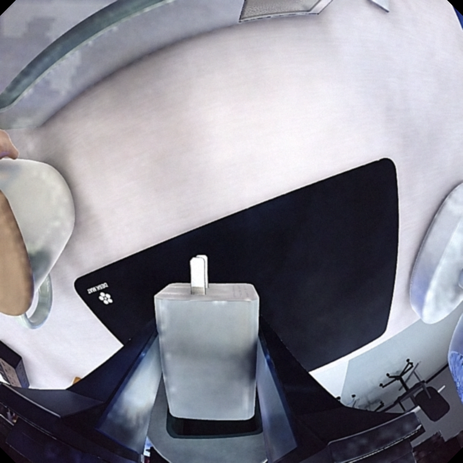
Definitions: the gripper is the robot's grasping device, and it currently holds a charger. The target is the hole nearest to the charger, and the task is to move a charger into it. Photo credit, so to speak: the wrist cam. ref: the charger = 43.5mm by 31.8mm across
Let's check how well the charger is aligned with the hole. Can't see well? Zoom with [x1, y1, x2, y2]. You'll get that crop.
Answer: [120, 190, 370, 440]
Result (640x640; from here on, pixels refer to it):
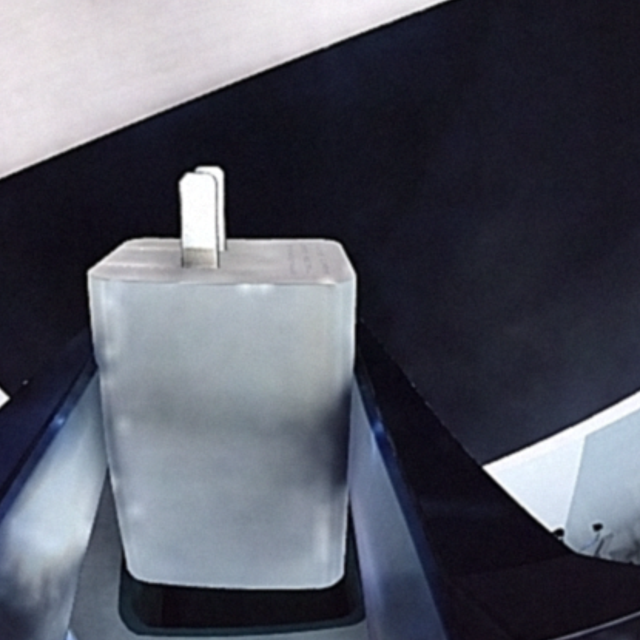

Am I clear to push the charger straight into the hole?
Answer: Not yet. Tilt the charger's rear end 8 degrees to the left and 24 degrees nearer to the camera, pivoting on its leading end. Turn it 4 degrees anticlockwise, as seen from its rear end. Then slide it straight in.

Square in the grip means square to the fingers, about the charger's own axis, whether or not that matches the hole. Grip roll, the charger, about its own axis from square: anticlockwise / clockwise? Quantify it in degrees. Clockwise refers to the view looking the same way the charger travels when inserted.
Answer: 0 degrees

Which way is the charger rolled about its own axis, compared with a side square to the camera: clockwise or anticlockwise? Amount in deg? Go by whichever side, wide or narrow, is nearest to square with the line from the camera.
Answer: 6 degrees clockwise

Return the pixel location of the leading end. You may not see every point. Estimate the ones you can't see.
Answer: (238, 541)

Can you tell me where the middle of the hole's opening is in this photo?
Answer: (242, 552)

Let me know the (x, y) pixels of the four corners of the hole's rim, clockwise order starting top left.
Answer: (139, 487), (340, 475), (367, 614), (129, 626)

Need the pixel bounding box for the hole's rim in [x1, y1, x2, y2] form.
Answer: [129, 475, 367, 626]

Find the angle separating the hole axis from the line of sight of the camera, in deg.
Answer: 22

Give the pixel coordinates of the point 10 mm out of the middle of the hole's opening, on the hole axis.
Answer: (238, 537)

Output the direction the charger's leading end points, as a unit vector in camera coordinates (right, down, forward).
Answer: [0.01, 1.00, -0.03]

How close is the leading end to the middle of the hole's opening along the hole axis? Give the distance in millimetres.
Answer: 7.0 mm

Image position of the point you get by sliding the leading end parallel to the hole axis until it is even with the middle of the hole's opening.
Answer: (241, 551)

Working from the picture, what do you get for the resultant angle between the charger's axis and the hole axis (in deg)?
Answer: 25
